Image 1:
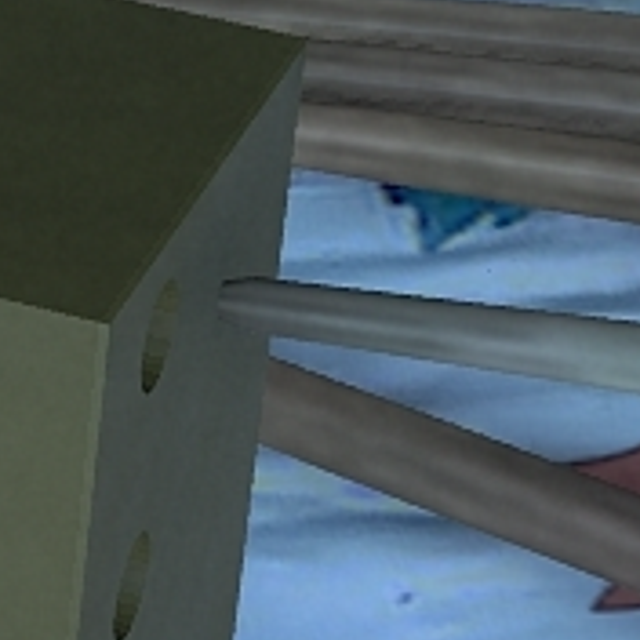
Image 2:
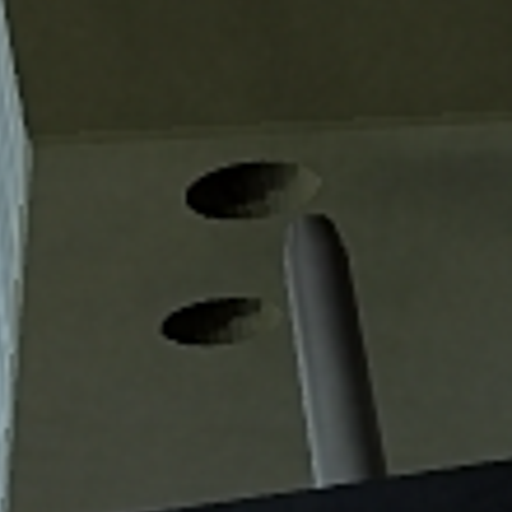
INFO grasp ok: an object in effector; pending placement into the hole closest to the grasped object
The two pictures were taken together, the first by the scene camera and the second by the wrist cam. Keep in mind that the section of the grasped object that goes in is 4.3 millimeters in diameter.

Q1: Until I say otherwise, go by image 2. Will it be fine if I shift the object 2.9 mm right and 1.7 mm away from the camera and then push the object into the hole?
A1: Not yet. That move goes the wrong way. Swing the object's back end 7° away from the camera, pivoting on its leading end. Shift the object 2.9 mm left and 1.7 mm away from the camera. Then guide it straight in.
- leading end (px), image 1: (223, 300)
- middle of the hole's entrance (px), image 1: (159, 335)
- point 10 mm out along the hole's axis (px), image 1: (310, 372)
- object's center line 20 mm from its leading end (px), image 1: (529, 342)
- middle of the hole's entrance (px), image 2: (252, 191)
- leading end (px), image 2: (310, 227)
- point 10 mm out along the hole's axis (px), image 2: (281, 360)
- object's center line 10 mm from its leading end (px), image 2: (337, 389)
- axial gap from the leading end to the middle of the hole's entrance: 3.3 mm
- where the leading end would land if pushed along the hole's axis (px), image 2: (301, 171)
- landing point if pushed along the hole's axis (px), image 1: (174, 288)
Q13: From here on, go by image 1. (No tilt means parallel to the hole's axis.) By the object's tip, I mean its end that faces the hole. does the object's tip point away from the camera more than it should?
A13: yes
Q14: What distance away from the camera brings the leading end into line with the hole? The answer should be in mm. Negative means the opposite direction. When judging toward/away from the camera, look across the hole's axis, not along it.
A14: -1.2
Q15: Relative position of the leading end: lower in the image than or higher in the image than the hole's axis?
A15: higher
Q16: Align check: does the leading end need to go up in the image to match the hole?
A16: no
